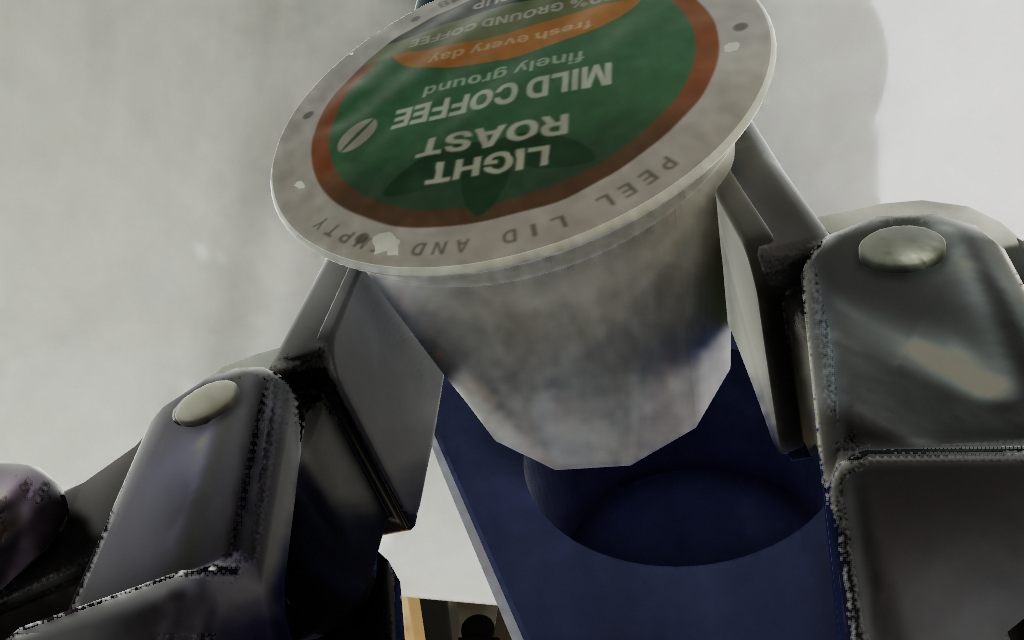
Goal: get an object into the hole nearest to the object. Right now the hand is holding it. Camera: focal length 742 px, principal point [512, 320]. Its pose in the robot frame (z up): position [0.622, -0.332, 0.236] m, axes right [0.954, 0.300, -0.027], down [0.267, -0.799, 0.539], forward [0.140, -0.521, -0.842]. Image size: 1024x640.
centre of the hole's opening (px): [675, 437]
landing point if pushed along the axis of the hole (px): [606, 409]

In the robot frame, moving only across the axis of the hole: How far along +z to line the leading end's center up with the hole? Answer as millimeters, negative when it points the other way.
8

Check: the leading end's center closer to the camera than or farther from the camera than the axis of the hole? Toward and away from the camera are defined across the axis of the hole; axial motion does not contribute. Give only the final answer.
farther
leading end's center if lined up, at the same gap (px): [667, 383]

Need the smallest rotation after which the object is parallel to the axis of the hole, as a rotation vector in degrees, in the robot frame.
[-13, -8, -4]
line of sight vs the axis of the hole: 47°

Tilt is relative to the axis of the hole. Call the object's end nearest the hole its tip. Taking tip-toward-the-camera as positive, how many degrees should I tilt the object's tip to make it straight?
15 degrees

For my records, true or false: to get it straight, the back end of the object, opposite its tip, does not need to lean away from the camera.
False

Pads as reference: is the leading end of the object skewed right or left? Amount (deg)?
0°

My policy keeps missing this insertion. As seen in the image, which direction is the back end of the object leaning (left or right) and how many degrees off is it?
Left, 4 degrees
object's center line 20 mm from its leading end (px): [563, 259]

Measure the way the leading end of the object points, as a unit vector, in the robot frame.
[0.54, -0.80, -0.27]

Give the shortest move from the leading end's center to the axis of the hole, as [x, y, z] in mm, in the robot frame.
[7.6, 4.5, 8.2]
